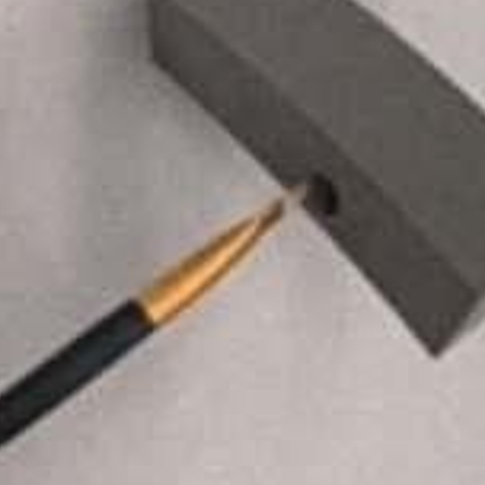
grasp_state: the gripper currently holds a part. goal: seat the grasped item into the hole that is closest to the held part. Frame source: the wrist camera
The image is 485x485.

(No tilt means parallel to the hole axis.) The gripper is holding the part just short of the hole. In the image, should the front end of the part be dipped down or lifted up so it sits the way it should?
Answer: down
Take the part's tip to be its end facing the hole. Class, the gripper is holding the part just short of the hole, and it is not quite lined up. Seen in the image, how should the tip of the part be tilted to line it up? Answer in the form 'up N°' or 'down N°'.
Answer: down 4°
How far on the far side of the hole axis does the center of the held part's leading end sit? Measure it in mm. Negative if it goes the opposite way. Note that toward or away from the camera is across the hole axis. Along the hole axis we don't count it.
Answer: 0.2
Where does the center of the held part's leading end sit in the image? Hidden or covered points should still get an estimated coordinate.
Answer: (308, 186)
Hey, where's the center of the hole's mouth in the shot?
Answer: (324, 195)
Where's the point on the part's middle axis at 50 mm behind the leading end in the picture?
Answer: (109, 339)
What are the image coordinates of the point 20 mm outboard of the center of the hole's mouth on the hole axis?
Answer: (247, 247)
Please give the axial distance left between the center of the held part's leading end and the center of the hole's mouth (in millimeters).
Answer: 1.7 mm
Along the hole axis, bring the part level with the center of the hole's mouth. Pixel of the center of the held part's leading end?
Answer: (314, 182)
